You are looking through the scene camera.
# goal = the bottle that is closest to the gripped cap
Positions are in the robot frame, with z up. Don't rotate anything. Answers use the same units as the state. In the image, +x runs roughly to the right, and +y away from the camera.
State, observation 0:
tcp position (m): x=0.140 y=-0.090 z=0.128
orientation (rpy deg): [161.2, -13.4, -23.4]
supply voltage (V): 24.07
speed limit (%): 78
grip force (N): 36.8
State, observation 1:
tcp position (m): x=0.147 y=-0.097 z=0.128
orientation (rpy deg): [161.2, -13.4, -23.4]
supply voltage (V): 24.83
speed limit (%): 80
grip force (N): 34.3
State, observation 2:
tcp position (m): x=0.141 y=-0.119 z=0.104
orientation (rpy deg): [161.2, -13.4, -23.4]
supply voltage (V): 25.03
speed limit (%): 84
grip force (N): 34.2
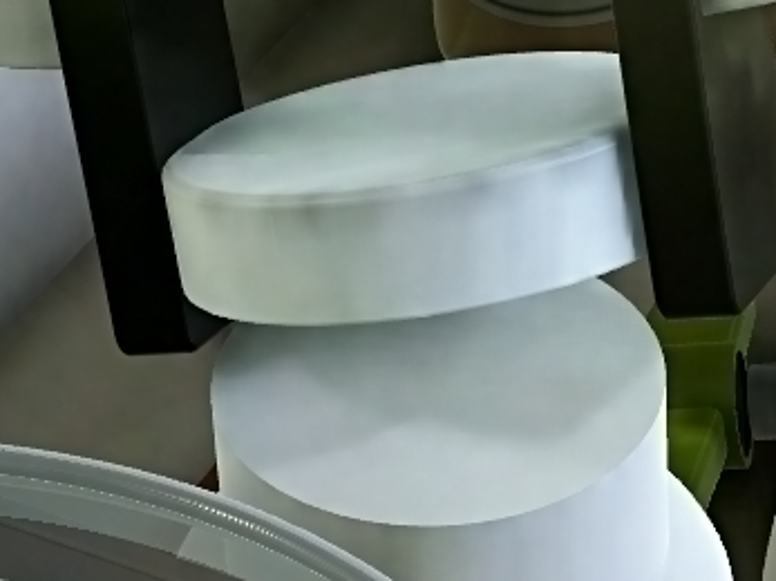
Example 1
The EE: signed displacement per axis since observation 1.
x=-0.006 y=-0.022 z=-0.024

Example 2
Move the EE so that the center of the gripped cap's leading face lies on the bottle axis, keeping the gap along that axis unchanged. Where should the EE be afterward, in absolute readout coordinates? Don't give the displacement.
x=0.140 y=-0.123 z=0.104

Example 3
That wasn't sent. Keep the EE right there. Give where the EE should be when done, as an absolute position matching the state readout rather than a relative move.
x=0.141 y=-0.119 z=0.104
